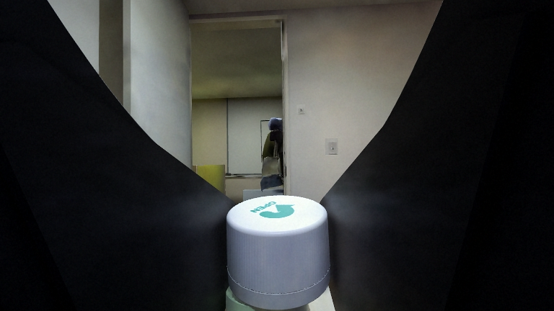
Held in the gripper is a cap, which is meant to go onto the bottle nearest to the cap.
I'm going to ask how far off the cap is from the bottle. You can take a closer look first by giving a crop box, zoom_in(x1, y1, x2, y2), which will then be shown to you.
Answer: zoom_in(160, 131, 340, 311)
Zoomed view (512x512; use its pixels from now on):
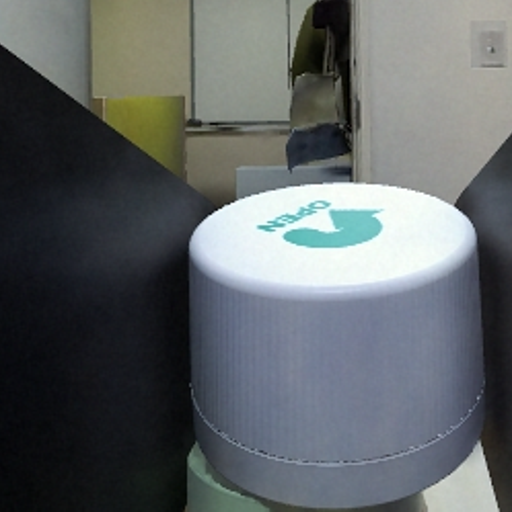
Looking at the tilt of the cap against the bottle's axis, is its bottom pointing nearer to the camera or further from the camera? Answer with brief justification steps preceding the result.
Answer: If it were straight, the cap would be seen about 67° from end-on
It's seen about 56° from end-on
Its top leans 67 - 56 = 11° nearer to the camera, so its bottom points further from the camera
Final answer: Further
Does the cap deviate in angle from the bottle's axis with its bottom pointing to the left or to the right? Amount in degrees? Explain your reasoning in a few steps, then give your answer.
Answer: Bottom at [338, 404]
20 mm back along its center line: [332, 229]
If it were straight, that would be at [335, 219]
The difference has a component of 3.8 px to the left
At about 9.37 px/mm, that's 3.8 / 9.37 = 0.4 mm
Its top leans asin(0.4 / 20) = 1° that way, so its bottom points to the right
Final answer: Right, 1 degree
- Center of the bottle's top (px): [304, 436]
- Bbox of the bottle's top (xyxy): [185, 388, 421, 501]
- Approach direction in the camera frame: [0.02, 1.00, -0.03]
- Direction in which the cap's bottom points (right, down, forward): [0.03, 0.99, 0.16]
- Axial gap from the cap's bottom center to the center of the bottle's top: 3.3 mm
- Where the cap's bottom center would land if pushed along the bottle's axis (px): [339, 435]
